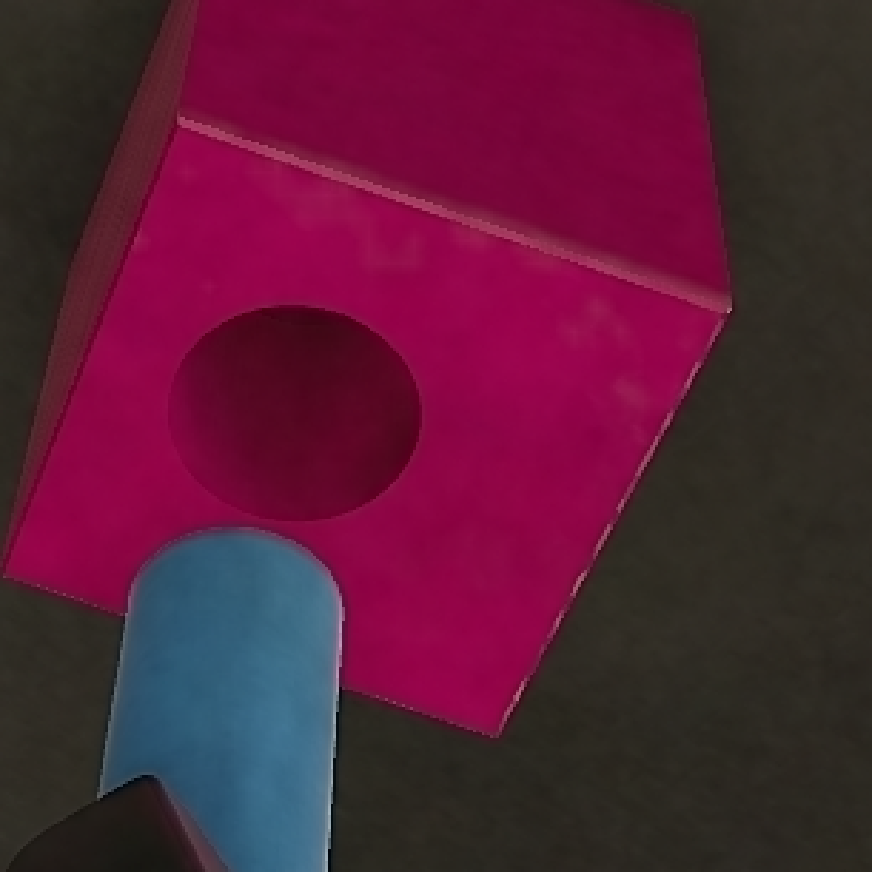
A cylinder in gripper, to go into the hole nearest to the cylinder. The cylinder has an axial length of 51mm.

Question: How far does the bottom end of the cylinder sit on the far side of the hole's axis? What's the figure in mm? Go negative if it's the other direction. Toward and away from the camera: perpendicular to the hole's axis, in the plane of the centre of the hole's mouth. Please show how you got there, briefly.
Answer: Leading end at (236, 607), hole at (293, 416)
Gap along the axis ≈ 22.5 mm
Pushed straight in, it lands at (256, 438)
Its miss has a component of 26.0 px to the far side
Scale that way ≈ 10.19 px/mm
Offset = 26.0 / 10.19 = 2.6 mm
Answer: +2.6
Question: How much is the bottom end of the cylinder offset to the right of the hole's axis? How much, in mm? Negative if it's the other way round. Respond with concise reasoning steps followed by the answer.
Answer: Leading end at (236, 607), hole at (293, 416)
Gap along the axis ≈ 22.5 mm
Pushed straight in, it lands at (256, 438)
Its miss has a component of 33.9 px left
Scale that way ≈ 12.36 px/mm
Offset = 33.9 / 12.36 = 2.7 mm
Answer: -2.7
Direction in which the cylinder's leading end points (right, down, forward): [0.10, -0.58, 0.81]
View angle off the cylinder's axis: 39 deg
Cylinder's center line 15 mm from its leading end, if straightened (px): (221, 738)
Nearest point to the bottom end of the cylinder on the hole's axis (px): (276, 585)
